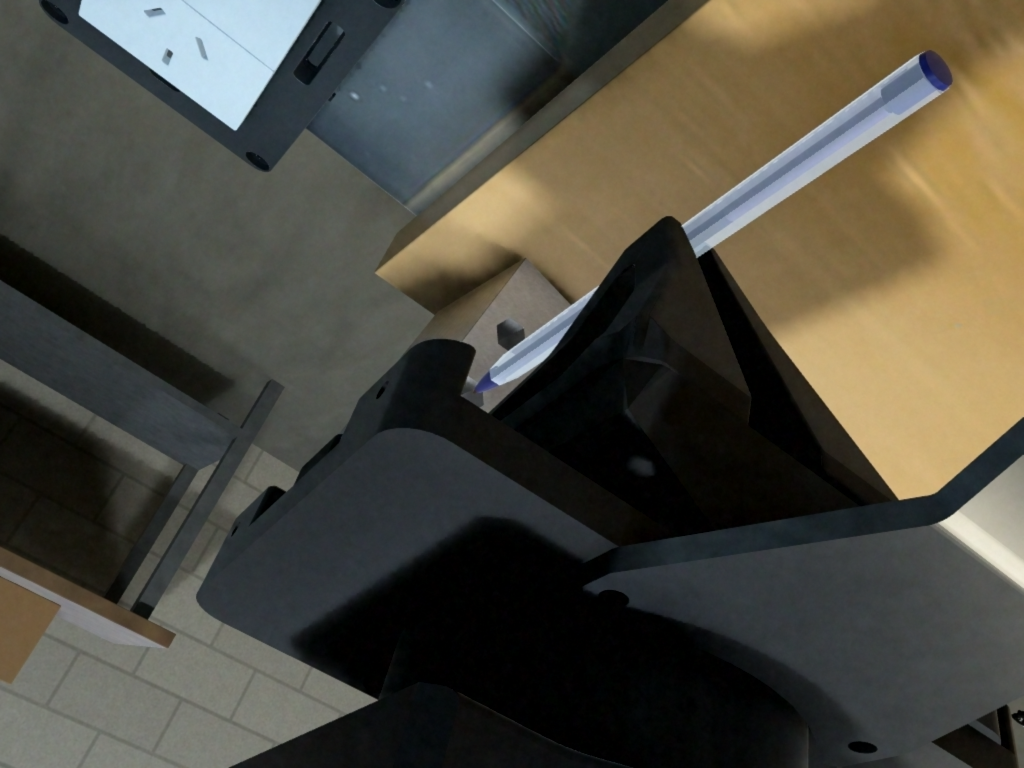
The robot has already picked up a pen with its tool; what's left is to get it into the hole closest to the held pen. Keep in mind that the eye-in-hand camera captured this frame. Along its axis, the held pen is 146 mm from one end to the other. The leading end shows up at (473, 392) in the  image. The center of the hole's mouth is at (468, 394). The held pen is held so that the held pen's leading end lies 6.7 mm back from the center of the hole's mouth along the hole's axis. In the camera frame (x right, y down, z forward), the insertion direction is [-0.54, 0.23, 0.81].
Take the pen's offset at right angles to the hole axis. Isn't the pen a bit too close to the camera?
Yes
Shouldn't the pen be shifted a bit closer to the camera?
No
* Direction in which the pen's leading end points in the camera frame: [-0.53, 0.35, 0.77]
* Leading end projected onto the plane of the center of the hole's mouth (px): (462, 397)
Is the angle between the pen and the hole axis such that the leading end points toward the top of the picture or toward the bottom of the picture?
Down
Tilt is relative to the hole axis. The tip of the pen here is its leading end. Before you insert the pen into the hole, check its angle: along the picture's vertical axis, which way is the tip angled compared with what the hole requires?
Down
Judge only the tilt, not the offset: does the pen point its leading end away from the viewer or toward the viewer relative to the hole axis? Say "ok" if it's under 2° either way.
Toward
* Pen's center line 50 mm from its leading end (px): (578, 319)
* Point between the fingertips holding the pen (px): (669, 248)
